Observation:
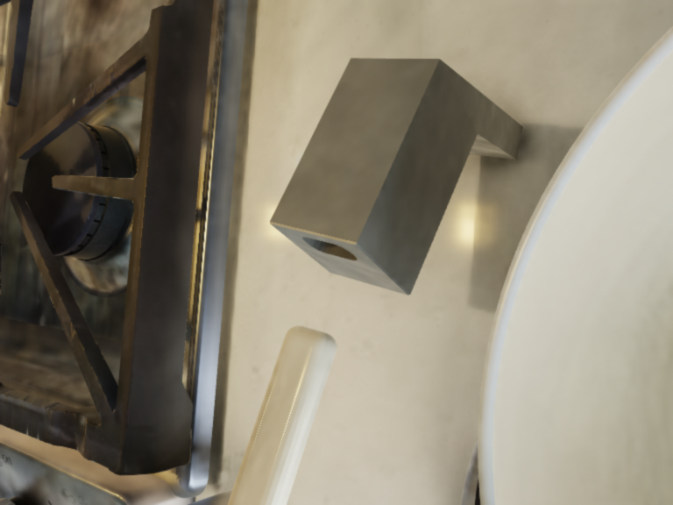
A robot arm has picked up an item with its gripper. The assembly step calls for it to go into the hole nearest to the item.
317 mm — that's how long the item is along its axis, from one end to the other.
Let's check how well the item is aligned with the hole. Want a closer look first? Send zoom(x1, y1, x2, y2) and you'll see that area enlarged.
zoom(130, 95, 540, 505)
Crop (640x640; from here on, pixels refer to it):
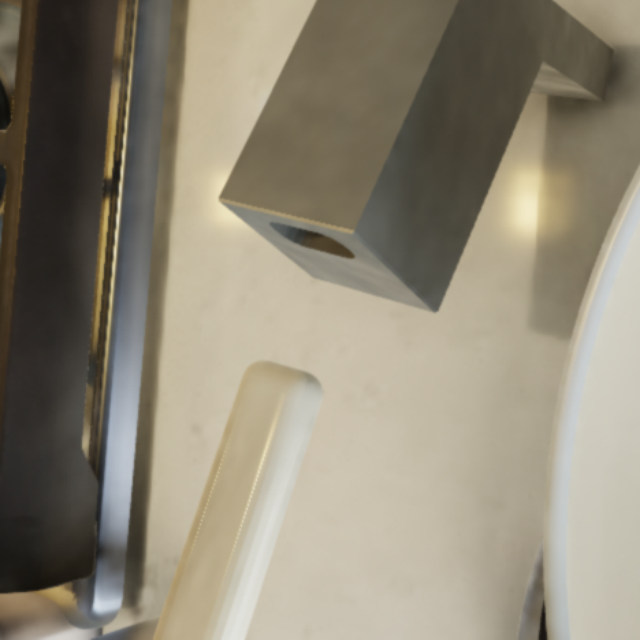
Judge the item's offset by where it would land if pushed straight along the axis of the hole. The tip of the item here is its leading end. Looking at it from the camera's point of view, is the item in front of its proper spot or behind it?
behind
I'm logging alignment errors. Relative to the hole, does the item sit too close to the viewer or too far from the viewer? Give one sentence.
It sits too far from the viewer.
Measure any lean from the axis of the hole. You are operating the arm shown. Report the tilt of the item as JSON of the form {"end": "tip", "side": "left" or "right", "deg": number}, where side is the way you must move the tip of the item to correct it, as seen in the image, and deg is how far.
{"end": "tip", "side": "right", "deg": 7}
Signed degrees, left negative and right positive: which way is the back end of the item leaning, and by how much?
+7°
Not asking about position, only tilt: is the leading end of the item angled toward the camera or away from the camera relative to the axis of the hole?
toward
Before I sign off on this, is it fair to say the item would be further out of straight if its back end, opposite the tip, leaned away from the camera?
Yes
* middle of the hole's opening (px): [311, 240]
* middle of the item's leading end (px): [288, 366]
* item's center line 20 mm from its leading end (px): [252, 480]
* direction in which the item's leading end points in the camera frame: [0.30, -0.94, 0.17]
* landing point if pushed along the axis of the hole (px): [337, 259]
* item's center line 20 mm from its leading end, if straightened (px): [239, 475]
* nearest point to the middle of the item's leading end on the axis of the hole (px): [260, 350]
